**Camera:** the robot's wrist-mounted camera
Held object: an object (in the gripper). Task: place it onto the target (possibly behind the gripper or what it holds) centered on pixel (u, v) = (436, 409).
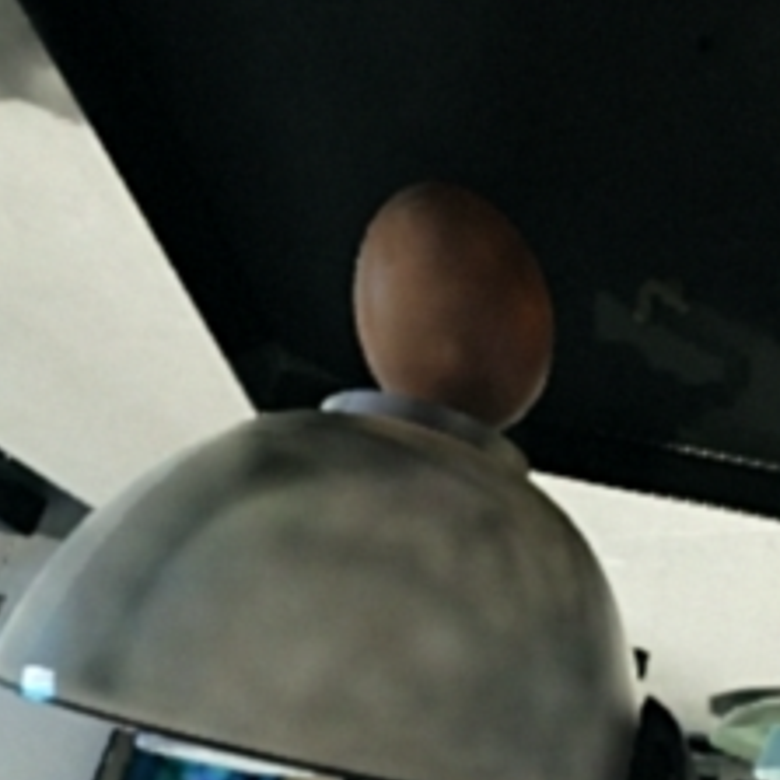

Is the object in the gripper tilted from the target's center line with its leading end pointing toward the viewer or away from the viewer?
toward
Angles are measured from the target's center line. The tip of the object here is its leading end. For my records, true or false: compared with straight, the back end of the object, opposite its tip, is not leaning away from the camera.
False
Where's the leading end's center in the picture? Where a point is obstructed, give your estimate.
[428, 448]
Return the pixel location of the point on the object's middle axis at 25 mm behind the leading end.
[398, 558]
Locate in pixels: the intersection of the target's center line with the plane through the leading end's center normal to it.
[426, 447]
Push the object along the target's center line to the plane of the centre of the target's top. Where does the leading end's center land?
[439, 410]
